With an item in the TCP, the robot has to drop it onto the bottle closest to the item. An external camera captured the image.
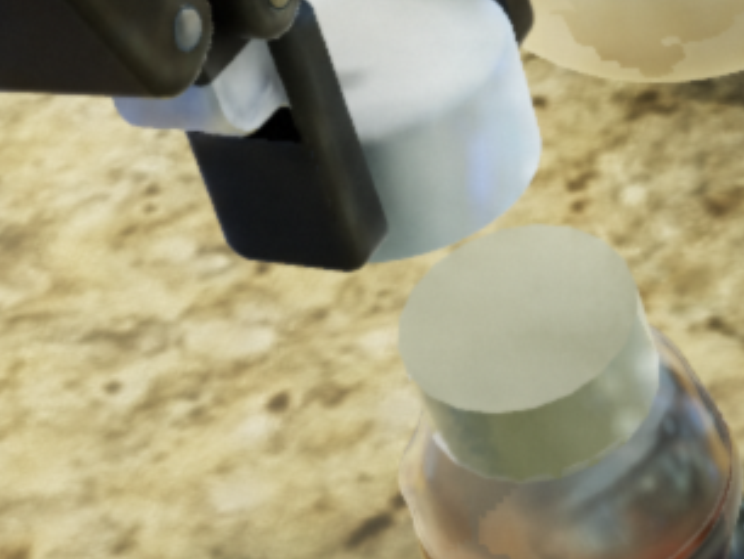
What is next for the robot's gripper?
Swing the item's upper end 6° left and 7° towards the camera, pivoting on its bottom. Shift the item 9.2 mm right and 2.7 mm towards the camera. Then slide it straight on.

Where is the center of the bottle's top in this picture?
[516, 315]

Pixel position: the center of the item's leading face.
[391, 168]

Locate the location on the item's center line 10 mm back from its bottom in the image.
[377, 108]

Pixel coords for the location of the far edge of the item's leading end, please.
[361, 87]

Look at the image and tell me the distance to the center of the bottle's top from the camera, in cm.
38.0 cm

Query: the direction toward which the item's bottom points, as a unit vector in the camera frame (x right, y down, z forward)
[0.20, 0.75, 0.63]

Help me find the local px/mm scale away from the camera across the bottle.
5.1

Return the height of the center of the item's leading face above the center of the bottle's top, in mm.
33.0

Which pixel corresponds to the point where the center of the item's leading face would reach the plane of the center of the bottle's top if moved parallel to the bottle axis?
[451, 324]

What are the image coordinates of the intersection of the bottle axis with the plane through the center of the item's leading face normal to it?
[460, 156]

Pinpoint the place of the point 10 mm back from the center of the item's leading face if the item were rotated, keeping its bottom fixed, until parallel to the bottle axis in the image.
[371, 116]
